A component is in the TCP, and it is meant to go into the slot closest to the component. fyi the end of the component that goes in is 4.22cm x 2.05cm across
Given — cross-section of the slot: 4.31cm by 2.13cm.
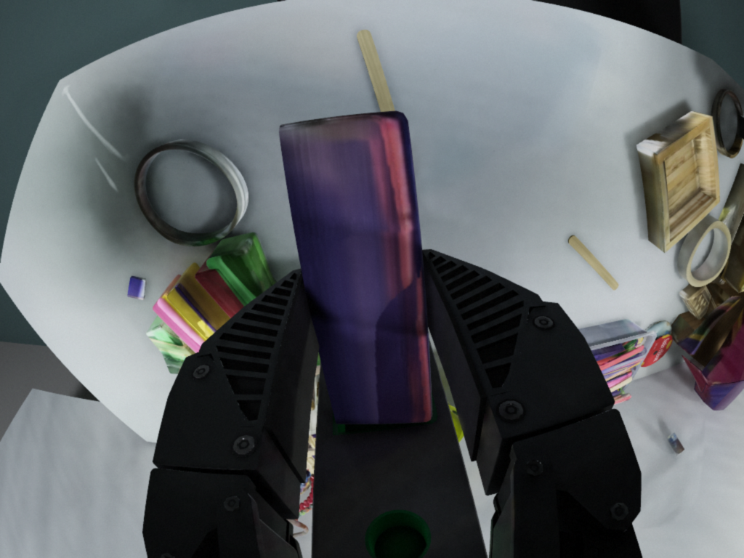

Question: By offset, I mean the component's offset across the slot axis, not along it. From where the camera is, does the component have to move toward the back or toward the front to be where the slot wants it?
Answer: back
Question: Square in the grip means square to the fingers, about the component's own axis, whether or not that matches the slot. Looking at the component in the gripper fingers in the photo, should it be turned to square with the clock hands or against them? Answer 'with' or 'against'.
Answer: against
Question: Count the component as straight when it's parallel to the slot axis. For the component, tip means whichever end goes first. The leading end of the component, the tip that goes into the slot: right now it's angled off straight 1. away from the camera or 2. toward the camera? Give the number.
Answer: 2
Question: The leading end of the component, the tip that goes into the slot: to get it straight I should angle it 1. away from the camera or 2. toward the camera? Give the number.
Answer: 1
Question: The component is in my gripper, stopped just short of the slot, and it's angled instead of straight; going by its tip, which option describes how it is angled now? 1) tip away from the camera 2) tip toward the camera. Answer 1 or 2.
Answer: 2
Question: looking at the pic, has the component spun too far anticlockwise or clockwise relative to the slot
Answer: clockwise
